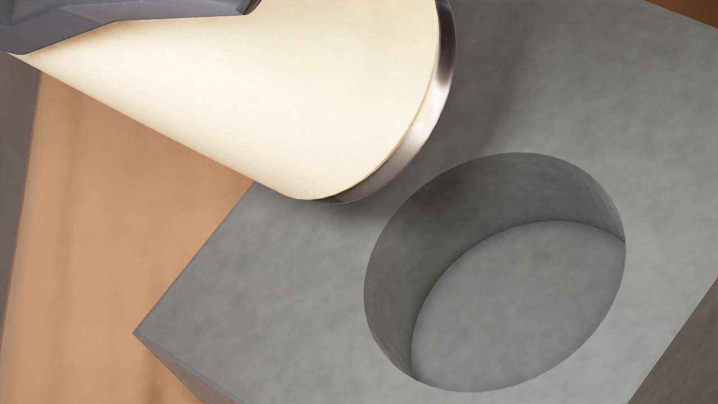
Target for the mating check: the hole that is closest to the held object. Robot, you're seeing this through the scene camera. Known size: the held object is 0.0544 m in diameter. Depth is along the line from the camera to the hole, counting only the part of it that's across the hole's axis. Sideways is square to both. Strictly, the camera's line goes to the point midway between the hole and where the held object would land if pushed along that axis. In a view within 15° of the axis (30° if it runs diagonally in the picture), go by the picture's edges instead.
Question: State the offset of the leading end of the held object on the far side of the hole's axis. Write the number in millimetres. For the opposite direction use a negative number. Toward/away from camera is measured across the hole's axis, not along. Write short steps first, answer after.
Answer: Leading end at (359, 82), hole at (491, 267)
Gap along the axis ≈ 36.7 mm
Pushed straight in, it lands at (421, 177)
Its miss has a component of 113.2 px away from the camera
Scale that way ≈ 3.66 px/mm
Offset = 113.2 / 3.66 = 30.9 mm
Final answer: 30.9
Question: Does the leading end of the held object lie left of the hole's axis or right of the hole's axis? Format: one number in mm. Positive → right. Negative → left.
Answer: -2.0
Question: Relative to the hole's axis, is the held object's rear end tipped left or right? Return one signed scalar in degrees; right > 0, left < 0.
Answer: -23
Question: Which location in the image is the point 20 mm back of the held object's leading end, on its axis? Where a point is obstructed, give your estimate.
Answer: (290, 49)
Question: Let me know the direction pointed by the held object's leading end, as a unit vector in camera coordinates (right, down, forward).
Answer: [0.69, 0.29, 0.67]
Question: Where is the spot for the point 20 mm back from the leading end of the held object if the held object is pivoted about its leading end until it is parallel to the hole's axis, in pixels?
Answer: (321, 24)
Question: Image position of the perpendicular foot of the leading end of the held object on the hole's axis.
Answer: (431, 174)
